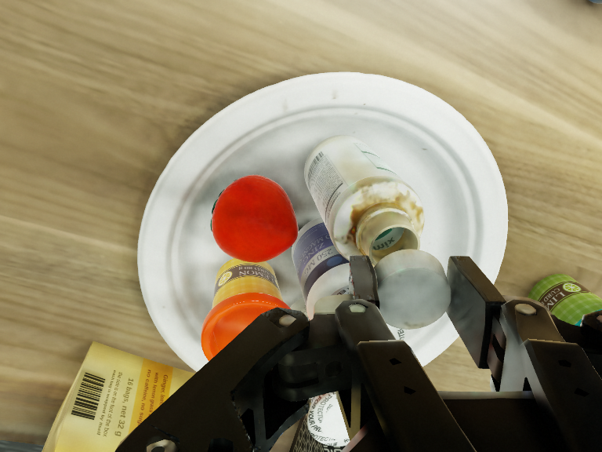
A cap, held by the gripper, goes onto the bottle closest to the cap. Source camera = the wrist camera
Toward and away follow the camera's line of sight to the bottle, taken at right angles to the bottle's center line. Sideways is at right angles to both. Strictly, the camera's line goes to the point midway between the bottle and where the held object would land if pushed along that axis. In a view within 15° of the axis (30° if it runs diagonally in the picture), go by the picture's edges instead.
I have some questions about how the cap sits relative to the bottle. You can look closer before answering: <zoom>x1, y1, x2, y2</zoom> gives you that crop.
<zoom>350, 200, 490, 340</zoom>
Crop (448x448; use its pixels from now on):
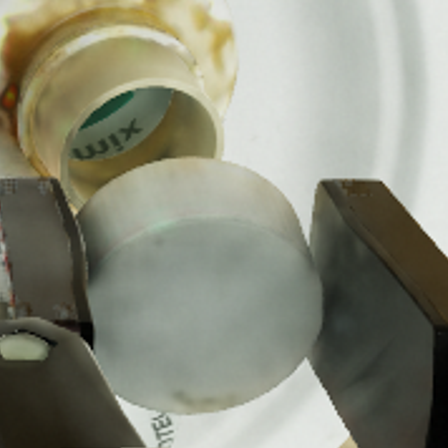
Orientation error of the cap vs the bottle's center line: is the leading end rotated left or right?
Right
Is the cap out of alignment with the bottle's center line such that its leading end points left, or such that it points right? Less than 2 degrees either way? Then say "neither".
Right
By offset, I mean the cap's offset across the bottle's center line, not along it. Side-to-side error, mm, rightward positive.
-3.0 mm
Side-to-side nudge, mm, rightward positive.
3.0 mm
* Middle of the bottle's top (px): (143, 155)
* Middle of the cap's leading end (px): (180, 258)
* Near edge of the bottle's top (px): (102, 94)
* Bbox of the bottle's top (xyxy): [60, 79, 225, 229]
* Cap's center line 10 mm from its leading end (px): (197, 313)
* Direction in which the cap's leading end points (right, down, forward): [0.01, -0.49, 0.87]
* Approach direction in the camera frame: [-0.16, -0.45, 0.88]
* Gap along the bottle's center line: 20.8 mm
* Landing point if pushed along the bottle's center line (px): (120, 165)
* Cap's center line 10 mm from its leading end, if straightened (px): (213, 310)
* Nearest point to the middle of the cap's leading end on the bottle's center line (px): (204, 247)
